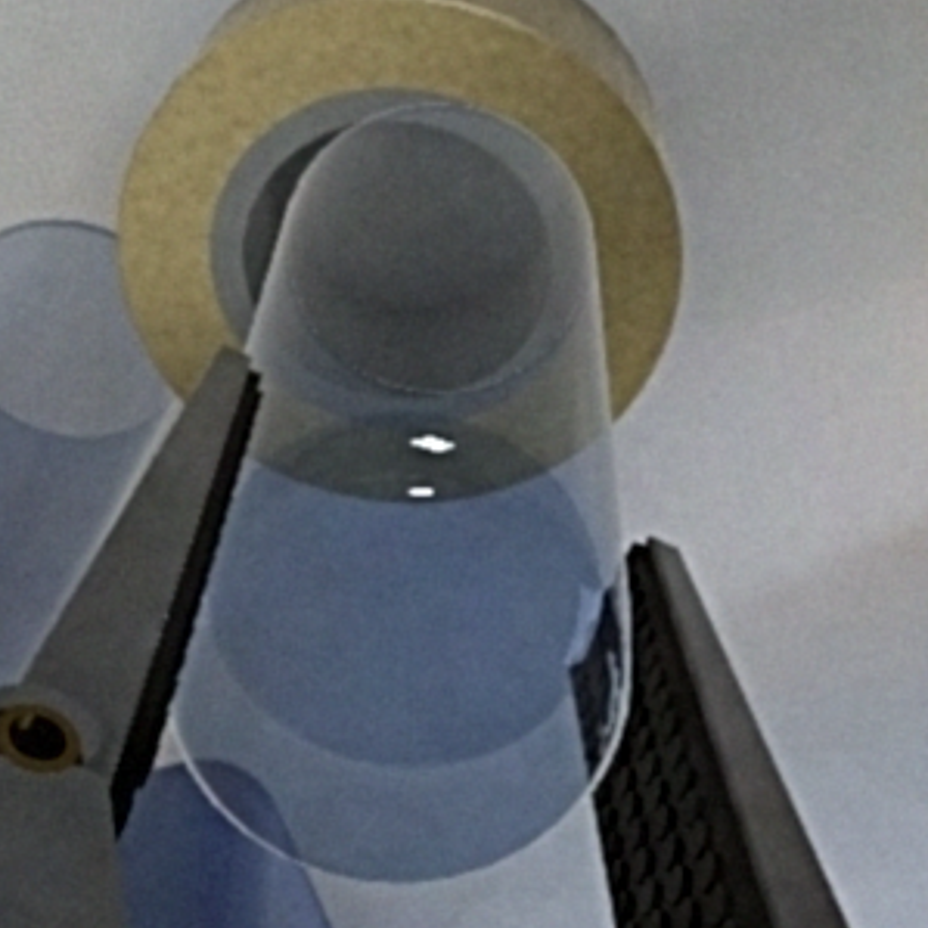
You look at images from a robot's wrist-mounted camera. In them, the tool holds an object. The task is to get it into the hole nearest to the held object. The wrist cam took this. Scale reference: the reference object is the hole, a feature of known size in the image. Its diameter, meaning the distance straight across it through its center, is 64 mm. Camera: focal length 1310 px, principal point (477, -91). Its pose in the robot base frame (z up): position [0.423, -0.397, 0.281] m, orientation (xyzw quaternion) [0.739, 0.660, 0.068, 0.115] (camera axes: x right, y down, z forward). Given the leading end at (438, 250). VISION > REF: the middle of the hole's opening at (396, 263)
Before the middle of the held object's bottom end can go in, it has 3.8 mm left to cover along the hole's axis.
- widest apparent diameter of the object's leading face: 309 px
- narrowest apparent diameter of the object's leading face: 291 px
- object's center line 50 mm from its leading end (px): (426, 373)
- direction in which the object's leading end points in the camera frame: [0.01, -0.15, 0.99]
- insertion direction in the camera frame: [0.05, -0.26, 0.96]
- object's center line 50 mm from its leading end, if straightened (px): (414, 405)
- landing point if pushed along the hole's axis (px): (439, 241)
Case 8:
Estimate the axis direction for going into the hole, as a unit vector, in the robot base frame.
[0.00, 0.00, -1.00]
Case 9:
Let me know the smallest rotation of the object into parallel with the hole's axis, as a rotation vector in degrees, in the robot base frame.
[3, 6, 0]
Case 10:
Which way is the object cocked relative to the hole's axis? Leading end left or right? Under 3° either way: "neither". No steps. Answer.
neither
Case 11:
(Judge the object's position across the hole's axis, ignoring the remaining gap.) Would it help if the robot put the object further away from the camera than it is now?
Yes
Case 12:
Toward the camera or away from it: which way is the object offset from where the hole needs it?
Toward
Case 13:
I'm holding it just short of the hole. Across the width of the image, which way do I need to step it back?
To the left.
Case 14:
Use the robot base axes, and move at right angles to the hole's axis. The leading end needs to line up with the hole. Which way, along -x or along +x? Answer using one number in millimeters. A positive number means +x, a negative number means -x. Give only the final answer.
+4
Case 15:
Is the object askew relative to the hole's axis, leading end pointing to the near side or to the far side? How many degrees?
far side, 7°
